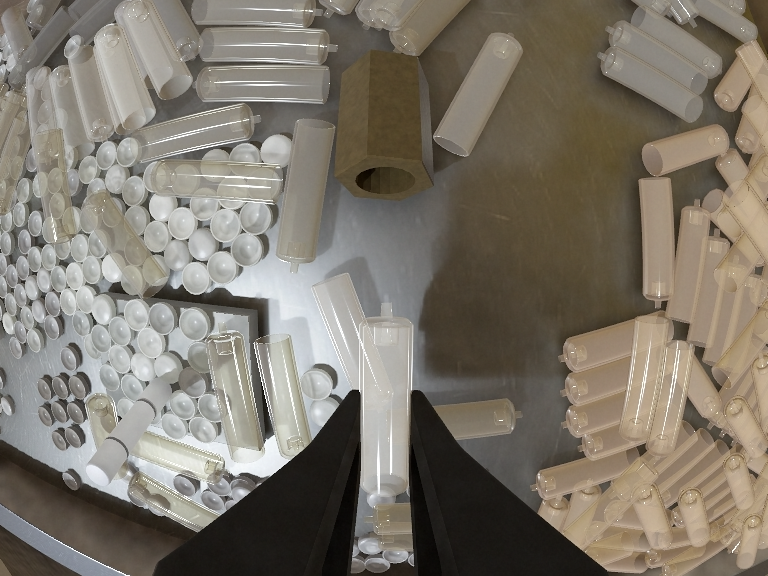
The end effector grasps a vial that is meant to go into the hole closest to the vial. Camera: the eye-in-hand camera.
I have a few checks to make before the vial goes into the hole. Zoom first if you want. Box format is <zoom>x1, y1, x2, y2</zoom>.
<zoom>120, 120, 560, 560</zoom>
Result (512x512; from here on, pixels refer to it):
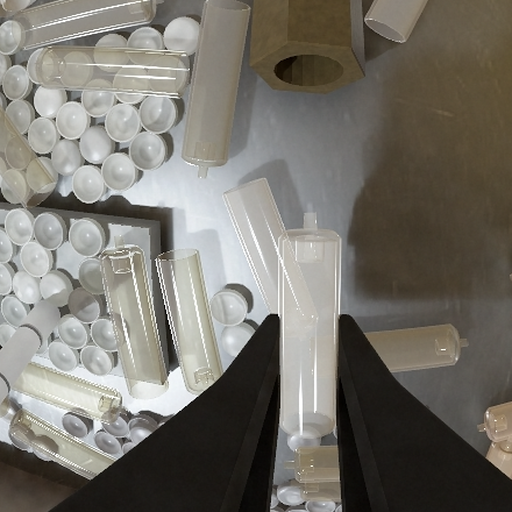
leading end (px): (310,212)
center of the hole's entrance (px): (308,71)
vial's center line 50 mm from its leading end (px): (308,411)
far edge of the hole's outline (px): (308,86)
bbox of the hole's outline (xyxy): [274, 54, 343, 86]
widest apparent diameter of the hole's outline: 69 px
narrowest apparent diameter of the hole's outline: 32 px
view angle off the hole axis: 63 deg
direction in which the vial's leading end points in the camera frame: [0.01, -1.00, -0.04]
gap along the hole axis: 34 mm
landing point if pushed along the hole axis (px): (310,77)
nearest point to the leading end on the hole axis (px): (307,210)
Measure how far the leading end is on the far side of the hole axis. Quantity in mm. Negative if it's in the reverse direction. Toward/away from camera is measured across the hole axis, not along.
3
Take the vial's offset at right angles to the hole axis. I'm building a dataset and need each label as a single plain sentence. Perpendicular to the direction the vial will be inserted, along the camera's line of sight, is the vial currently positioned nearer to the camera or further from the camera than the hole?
It is positioned further from the camera.
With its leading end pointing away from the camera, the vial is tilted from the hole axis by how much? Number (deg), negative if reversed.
-14
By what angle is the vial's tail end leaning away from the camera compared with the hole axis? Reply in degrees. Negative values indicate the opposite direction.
14
